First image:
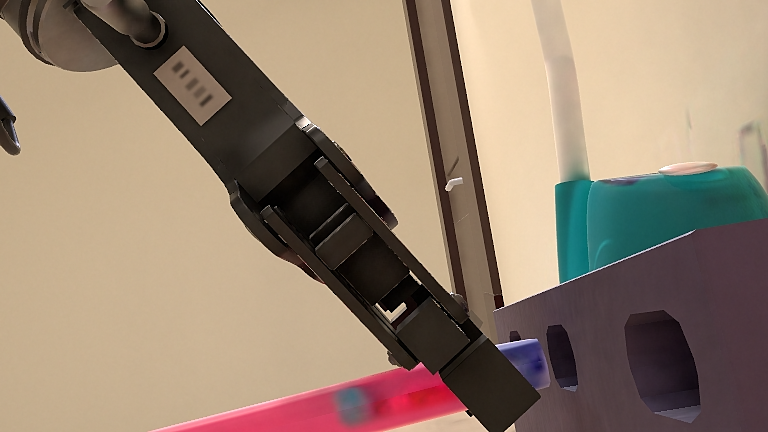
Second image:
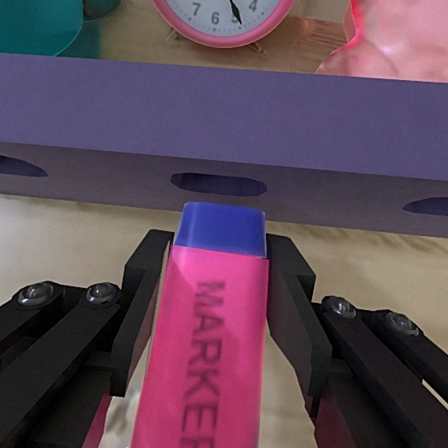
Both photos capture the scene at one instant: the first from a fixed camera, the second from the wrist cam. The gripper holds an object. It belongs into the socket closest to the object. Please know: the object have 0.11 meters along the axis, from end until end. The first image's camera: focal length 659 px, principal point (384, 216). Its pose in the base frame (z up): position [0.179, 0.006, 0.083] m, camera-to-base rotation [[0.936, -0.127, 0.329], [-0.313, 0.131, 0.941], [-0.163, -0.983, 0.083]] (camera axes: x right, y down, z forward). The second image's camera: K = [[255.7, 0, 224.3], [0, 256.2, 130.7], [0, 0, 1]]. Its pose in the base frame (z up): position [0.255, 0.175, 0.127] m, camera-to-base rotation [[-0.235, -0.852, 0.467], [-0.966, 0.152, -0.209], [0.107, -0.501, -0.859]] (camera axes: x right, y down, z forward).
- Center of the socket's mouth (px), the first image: (561, 357)
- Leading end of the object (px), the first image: (538, 361)
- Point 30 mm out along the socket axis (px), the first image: (451, 375)
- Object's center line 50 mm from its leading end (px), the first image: (355, 402)
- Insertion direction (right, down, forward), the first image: [0.99, -0.16, 0.00]
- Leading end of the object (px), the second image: (224, 209)
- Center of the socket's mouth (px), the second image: (218, 185)
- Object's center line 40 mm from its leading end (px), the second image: (203, 399)
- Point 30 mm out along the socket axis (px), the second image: (204, 306)
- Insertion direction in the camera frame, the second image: [0.10, -0.85, 0.51]
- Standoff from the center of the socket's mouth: 6.7 mm
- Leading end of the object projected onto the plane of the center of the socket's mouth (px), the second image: (226, 186)
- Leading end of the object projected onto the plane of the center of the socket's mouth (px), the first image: (563, 357)

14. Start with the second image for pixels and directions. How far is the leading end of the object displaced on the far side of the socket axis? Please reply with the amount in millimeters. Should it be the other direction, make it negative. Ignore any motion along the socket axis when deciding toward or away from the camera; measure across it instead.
0.0

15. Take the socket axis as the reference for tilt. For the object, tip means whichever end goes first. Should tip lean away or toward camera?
away

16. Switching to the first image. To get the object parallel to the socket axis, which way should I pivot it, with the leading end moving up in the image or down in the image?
Down
